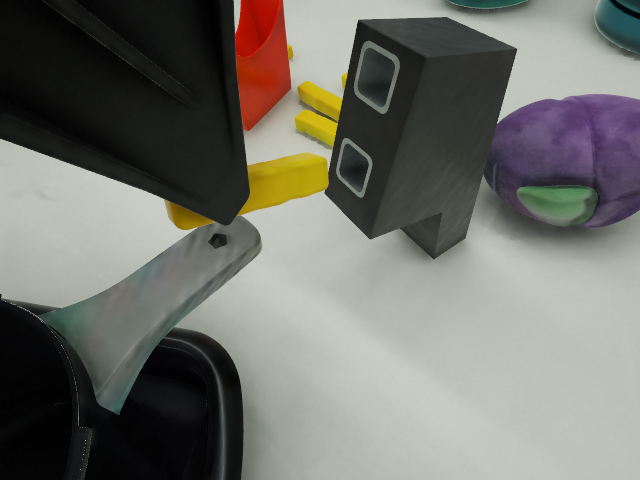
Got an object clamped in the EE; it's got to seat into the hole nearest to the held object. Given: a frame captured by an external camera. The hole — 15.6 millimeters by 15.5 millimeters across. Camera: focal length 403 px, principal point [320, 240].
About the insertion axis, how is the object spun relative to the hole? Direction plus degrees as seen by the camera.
CCW 21°
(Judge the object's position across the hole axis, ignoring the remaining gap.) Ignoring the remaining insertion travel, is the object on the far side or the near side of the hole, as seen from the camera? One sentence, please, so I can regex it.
It is on the near side.
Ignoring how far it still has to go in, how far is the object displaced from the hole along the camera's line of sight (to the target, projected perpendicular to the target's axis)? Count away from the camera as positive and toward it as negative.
-8.9 mm
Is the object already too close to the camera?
Yes
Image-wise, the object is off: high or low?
High
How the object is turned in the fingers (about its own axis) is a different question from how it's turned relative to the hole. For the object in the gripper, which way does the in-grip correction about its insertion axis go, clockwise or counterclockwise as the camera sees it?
clockwise
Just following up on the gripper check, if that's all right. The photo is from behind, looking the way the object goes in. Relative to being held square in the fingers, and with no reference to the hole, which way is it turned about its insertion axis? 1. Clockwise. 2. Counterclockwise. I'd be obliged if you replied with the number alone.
2
